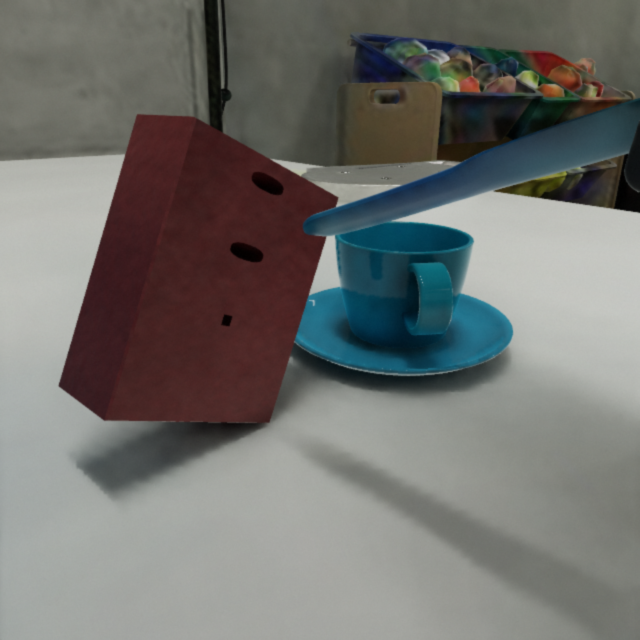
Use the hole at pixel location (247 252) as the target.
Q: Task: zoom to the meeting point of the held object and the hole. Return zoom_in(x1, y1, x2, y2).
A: zoom_in(150, 110, 480, 440)
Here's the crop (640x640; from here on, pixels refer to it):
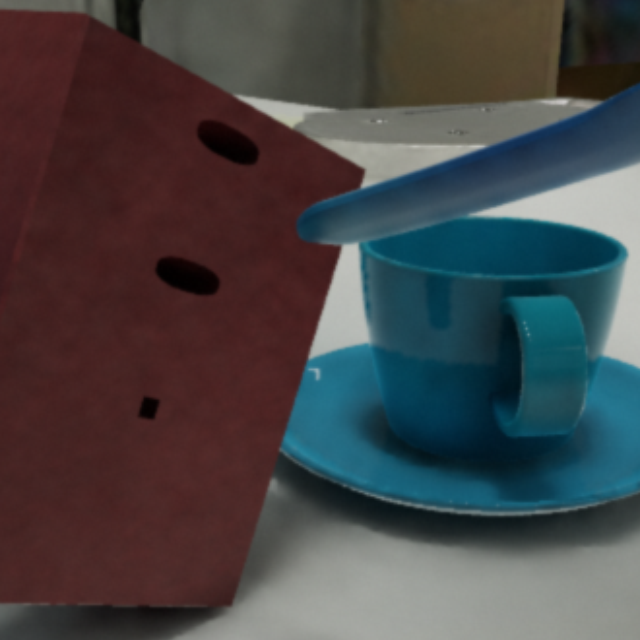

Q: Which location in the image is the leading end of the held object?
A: [306, 234]

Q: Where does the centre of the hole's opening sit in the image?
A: [188, 276]

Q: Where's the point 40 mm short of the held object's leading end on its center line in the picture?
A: [568, 153]

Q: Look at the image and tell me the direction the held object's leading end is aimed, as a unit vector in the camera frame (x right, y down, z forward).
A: [-0.72, 0.11, 0.68]

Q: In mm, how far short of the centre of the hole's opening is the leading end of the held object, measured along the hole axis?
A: 21.1 mm

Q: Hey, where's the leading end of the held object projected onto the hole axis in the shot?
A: [291, 304]

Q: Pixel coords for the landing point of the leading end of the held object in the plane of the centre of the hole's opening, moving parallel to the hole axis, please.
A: [201, 211]

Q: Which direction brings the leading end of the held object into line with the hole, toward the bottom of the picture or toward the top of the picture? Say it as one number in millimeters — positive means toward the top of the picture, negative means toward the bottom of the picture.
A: -9.5

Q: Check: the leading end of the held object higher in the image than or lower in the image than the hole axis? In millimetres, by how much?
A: Higher, 9.5 mm

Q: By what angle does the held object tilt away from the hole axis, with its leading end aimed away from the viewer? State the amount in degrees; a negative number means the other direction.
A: 4

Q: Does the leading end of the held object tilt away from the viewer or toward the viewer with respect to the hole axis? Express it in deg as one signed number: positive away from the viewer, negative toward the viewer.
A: 4

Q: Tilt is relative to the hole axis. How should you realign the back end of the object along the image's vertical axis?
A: Tilt it down
